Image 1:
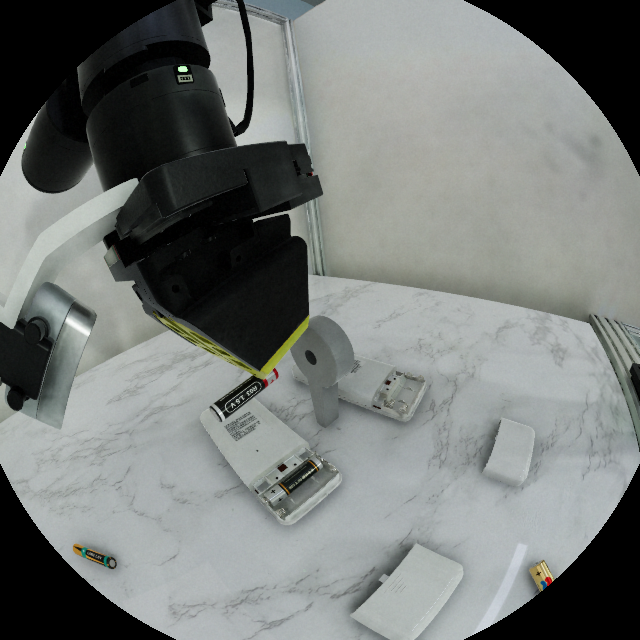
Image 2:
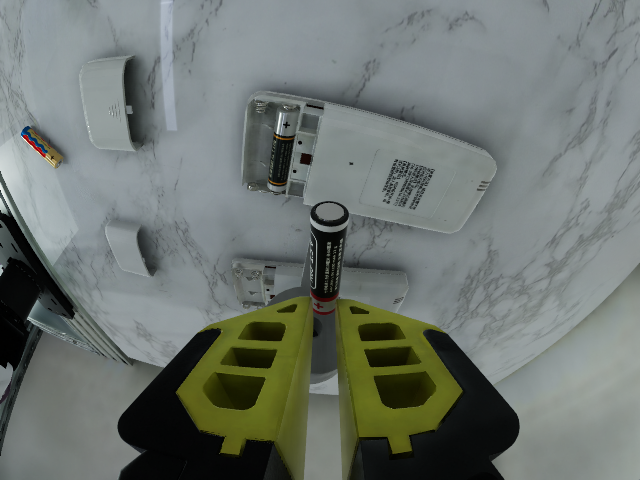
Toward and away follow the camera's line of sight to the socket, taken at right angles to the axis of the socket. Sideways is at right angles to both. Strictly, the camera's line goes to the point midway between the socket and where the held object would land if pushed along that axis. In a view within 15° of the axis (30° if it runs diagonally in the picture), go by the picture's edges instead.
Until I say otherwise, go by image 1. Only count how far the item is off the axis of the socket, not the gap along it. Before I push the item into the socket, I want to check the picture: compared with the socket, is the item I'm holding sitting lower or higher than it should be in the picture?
higher

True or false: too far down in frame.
False

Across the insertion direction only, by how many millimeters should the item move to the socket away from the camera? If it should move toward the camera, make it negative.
+3.6 mm

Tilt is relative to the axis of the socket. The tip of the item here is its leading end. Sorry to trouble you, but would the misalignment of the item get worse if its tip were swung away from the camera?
Yes

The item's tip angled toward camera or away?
away

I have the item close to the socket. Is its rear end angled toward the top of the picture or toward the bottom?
Bottom
